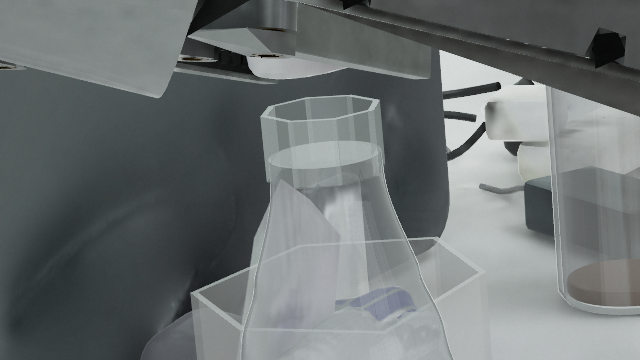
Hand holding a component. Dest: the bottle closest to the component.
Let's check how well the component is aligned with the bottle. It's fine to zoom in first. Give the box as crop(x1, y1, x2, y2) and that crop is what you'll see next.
crop(240, 0, 450, 210)
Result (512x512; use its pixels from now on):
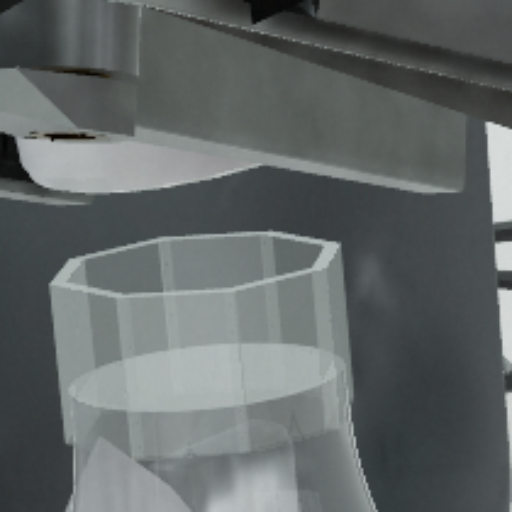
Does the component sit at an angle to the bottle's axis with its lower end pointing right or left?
right
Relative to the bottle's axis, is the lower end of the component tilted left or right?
right
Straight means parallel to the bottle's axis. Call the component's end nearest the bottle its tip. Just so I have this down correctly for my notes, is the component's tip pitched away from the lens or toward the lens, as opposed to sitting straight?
Away
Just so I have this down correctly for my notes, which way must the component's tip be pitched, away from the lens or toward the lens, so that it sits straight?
Toward
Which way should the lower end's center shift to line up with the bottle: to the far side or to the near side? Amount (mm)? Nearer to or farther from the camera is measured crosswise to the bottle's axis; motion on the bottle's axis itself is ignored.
1 mm to the near side
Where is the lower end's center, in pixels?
(200, 144)
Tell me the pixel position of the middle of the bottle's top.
(194, 262)
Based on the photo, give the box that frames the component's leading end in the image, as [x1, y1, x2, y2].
[28, 91, 371, 199]
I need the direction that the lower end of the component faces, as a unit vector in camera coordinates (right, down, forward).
[0.21, 0.94, 0.28]
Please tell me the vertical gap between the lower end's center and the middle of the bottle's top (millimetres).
11
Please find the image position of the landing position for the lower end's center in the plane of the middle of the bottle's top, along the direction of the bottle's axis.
(210, 259)
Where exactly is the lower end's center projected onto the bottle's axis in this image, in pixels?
(184, 147)
